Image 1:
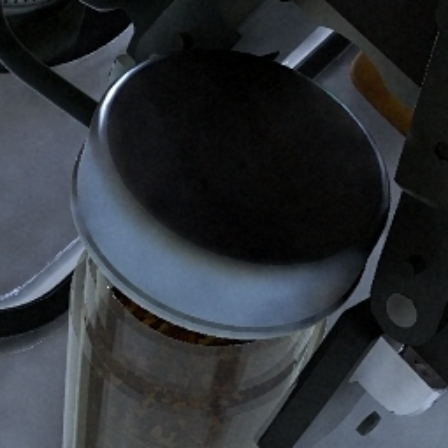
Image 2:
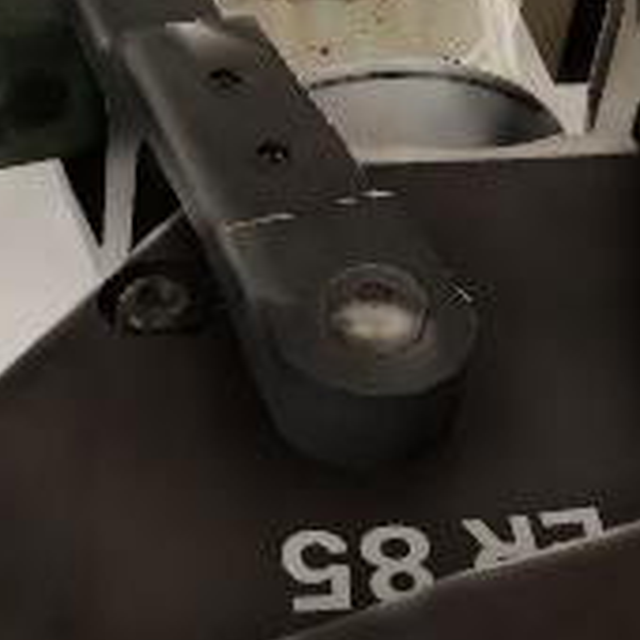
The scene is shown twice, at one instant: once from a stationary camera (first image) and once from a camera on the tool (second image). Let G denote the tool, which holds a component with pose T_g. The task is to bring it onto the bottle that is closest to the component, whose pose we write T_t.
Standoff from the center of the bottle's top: 10 mm
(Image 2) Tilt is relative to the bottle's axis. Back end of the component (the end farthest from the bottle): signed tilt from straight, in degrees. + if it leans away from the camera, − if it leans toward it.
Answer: -9°
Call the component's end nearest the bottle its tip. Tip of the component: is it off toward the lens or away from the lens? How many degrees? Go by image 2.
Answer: Away from the lens, 9°
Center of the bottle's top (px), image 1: (213, 244)
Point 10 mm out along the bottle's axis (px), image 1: (221, 207)
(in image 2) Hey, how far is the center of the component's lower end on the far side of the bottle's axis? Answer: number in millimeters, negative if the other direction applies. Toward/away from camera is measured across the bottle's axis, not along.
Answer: 0
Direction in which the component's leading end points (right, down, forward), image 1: [-0.33, 0.69, 0.65]
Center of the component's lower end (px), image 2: (365, 202)
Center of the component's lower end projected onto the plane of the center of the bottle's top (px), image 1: (215, 246)
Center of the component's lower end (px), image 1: (222, 211)
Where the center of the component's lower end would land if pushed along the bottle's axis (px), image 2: (358, 129)
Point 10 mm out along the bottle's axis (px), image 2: (361, 205)
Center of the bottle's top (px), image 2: (354, 129)
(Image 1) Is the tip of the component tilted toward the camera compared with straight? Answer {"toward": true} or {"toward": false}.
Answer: {"toward": true}
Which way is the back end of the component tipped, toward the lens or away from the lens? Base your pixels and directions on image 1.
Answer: Away from the lens
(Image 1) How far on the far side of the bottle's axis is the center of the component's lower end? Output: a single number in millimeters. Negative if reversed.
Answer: 0
